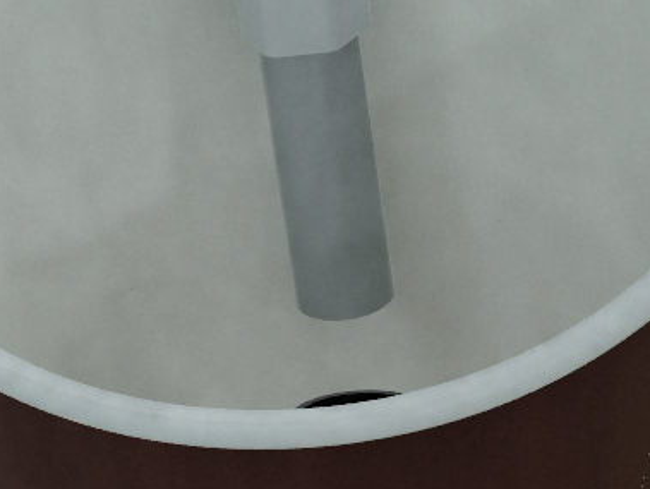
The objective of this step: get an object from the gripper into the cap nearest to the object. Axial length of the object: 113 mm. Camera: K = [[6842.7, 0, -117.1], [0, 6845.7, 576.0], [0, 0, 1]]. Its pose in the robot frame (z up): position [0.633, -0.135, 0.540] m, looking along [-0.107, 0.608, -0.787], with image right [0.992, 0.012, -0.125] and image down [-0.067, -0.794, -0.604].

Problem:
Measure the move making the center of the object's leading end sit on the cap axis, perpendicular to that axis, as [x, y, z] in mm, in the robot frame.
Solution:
[0.0, 1.8, -1.1]
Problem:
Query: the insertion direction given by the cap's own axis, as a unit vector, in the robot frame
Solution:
[0.00, -0.53, -0.85]
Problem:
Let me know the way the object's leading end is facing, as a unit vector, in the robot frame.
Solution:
[0.05, -0.38, -0.92]
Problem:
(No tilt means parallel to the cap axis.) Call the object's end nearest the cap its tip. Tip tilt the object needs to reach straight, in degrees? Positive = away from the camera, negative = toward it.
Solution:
-10°
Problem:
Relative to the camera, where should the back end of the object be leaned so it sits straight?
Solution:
Away from the camera
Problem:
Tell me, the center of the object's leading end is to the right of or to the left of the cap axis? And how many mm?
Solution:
Left, 0.1 mm
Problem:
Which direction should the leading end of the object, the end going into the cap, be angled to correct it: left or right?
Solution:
left
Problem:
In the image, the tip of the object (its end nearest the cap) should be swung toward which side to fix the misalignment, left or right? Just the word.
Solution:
left
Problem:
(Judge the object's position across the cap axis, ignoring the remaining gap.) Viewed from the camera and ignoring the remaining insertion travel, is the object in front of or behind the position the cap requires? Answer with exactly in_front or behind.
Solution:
in_front
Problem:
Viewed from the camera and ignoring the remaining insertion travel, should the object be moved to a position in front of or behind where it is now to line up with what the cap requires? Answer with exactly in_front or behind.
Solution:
behind
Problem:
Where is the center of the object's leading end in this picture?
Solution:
(345, 296)
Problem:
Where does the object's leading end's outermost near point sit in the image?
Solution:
(347, 319)
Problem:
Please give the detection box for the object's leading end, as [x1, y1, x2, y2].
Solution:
[296, 273, 394, 320]
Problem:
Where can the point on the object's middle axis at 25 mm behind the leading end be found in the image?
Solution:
(309, 47)
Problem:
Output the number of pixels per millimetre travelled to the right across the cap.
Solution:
11.0
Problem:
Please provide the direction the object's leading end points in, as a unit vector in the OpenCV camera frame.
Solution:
[0.16, 0.86, 0.49]
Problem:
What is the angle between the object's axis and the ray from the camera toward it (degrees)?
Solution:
62°
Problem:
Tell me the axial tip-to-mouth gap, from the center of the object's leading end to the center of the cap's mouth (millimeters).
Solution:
11.7 mm
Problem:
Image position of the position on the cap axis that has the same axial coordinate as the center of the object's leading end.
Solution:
(346, 289)
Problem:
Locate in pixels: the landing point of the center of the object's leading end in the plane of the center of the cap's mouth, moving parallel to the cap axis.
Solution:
(355, 419)
